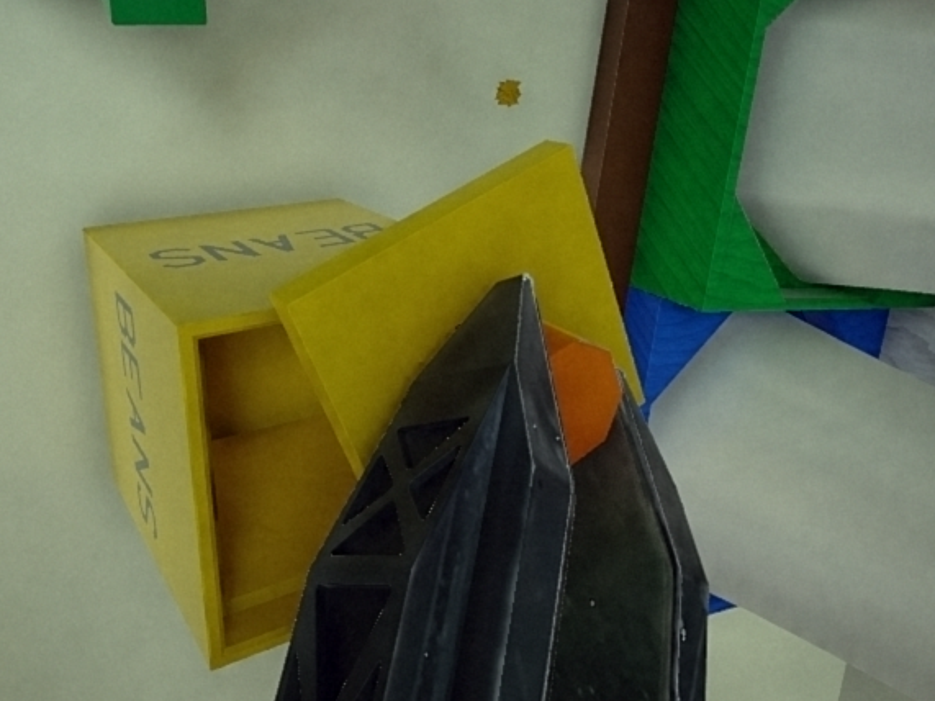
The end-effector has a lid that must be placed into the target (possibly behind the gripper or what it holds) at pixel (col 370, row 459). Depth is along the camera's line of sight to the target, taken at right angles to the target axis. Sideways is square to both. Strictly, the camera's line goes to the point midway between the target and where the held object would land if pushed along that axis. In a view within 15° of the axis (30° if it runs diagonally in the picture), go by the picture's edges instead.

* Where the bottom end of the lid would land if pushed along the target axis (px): [446, 335]
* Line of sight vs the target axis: 37°
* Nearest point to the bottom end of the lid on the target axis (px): [385, 472]
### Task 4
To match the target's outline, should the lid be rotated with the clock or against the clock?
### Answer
with
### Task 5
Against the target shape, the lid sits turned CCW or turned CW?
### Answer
CCW
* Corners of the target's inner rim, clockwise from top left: [195, 338], [504, 280], [502, 551], [224, 655]
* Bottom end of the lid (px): [462, 344]
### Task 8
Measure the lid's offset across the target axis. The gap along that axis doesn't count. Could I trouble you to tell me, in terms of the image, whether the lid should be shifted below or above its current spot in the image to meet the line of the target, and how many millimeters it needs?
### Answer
Below, 21.5 mm
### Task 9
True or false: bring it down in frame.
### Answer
True
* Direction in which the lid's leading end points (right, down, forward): [-0.53, -0.23, 0.82]
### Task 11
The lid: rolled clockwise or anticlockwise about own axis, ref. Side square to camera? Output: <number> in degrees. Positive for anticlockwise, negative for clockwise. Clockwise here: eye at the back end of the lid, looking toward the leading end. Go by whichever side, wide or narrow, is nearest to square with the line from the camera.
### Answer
-34
